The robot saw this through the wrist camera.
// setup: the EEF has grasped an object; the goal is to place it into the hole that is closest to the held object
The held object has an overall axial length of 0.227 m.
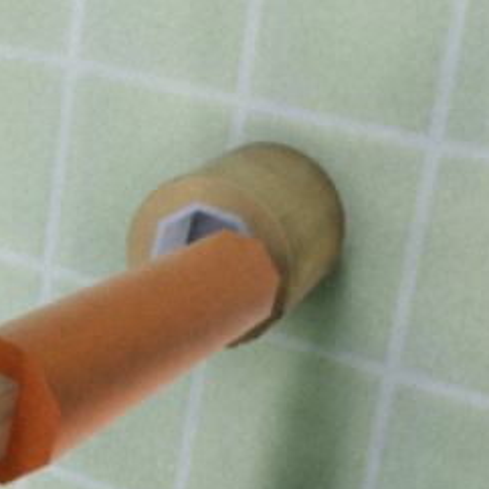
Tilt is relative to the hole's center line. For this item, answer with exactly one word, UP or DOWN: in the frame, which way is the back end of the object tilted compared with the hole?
UP

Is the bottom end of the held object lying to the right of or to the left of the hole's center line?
right

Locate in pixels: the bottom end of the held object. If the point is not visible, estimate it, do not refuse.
[231, 279]

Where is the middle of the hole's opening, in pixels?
[205, 263]

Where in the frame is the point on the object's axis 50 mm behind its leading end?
[93, 354]

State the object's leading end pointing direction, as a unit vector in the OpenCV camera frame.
[0.44, -0.05, 0.90]

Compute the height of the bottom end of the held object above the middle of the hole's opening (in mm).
9.4 mm

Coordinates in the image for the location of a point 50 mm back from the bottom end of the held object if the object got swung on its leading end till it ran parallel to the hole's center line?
[94, 387]

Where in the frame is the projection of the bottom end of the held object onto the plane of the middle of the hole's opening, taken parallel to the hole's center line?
[250, 264]

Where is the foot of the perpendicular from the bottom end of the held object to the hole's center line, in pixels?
[184, 277]
